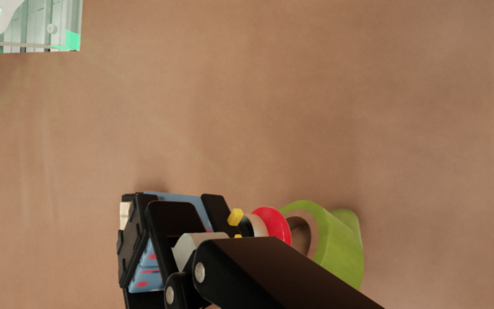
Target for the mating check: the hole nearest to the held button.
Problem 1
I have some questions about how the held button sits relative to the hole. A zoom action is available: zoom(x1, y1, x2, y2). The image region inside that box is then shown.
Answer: zoom(60, 9, 360, 309)
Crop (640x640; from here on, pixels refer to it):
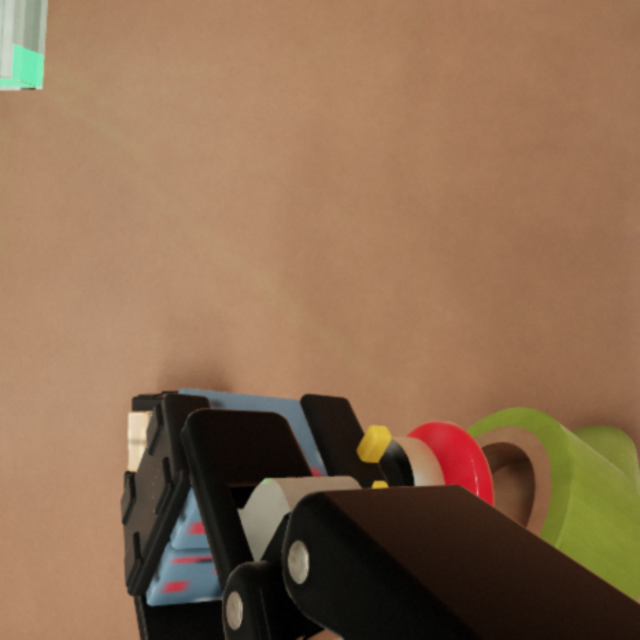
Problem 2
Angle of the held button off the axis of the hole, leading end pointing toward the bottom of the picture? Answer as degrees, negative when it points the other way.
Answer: -24
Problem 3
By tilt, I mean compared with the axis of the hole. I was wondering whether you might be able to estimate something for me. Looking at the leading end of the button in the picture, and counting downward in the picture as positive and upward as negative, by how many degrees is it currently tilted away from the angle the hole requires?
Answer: -24°
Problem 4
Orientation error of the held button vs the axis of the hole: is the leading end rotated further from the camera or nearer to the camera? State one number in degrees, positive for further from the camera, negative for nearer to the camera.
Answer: +11
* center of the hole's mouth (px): [475, 511]
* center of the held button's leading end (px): [450, 495]
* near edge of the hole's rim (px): [519, 540]
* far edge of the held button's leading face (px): [412, 476]
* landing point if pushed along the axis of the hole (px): [474, 511]
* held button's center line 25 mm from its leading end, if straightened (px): [382, 451]
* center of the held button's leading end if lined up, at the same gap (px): [451, 496]
